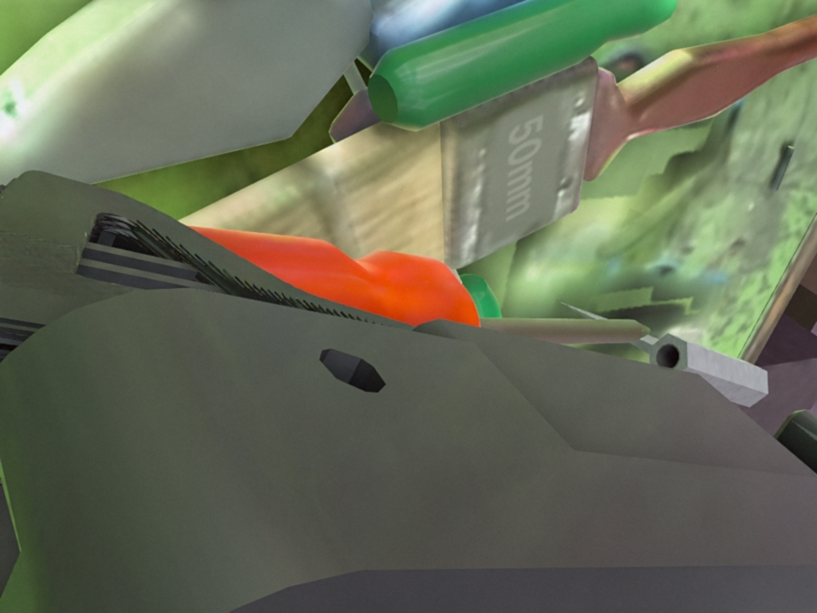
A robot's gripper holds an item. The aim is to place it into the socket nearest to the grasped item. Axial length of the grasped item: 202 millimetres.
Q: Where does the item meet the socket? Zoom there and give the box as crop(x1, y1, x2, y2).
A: crop(590, 250, 720, 380)
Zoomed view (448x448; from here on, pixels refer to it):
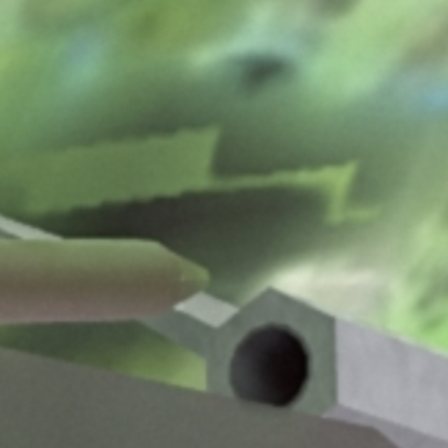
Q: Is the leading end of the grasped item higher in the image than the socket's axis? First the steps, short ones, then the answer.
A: Leading end at (198, 279), socket at (270, 369)
Gap along the axis ≈ 11.0 mm
Pushed straight in, it lands at (276, 307)
Its miss has a component of 60.4 px up in the image
Scale that way ≈ 12.51 px/mm
Offset = 60.4 / 12.51 = 4.8 mm
Final answer: yes
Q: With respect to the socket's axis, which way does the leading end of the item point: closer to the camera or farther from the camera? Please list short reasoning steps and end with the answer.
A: If it were straight, the item would be seen about 36° from end-on
It's seen about 25° from end-on
Its rear end leans 36 - 25 = 11° closer to the camera, so its leading end points farther from the camera
Final answer: farther
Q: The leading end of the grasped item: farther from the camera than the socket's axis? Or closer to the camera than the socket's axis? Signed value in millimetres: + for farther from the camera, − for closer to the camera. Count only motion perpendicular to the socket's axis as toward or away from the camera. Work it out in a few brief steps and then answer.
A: Leading end at (198, 279), socket at (270, 369)
Gap along the axis ≈ 11.0 mm
Pushed straight in, it lands at (276, 307)
Its miss has a component of 15.7 px farther from the camera
Scale that way ≈ 10.71 px/mm
Offset = 15.7 / 10.71 = 1.5 mm
Final answer: 1.5
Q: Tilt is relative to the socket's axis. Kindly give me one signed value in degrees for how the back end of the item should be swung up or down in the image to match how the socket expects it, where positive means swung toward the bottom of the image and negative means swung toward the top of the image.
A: -9°
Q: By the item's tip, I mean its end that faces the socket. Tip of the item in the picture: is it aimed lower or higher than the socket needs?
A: higher
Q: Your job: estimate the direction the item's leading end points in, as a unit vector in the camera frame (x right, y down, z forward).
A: [0.64, 0.01, 0.77]
